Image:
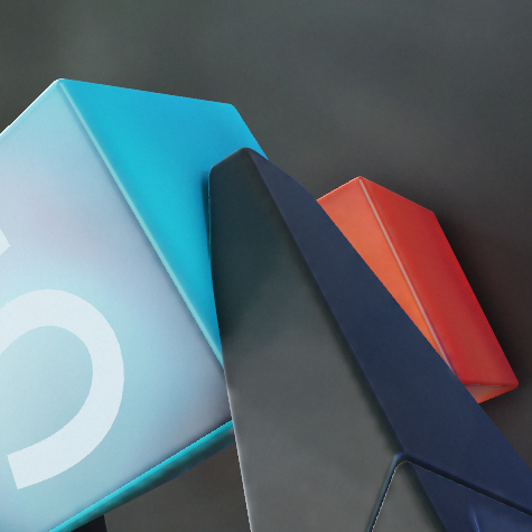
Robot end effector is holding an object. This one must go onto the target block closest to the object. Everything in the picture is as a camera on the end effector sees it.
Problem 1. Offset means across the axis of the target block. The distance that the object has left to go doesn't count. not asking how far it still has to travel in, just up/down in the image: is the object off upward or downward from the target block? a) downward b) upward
b
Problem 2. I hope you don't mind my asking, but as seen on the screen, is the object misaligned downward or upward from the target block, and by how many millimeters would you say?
Upward, 1 mm
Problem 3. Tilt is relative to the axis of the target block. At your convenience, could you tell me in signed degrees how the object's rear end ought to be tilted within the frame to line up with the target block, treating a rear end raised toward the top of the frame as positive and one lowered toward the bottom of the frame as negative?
+11°
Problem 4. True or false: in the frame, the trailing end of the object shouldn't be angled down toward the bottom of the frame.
True
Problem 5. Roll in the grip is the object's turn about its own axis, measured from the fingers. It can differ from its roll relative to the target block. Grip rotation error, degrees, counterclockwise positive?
+8°
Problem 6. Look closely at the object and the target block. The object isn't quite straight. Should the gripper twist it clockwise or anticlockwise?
clockwise
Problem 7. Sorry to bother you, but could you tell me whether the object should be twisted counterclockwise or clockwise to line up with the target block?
Clockwise
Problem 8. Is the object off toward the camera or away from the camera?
toward the camera
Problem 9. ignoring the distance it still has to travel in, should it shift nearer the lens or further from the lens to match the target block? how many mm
further from the lens, 1 mm
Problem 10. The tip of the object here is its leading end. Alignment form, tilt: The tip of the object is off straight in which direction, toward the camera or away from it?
The tip is off straight by 4° away from the camera.
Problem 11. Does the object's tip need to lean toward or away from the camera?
It needs to lean toward the camera.
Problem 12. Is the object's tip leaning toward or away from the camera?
It's leaning away from the camera.
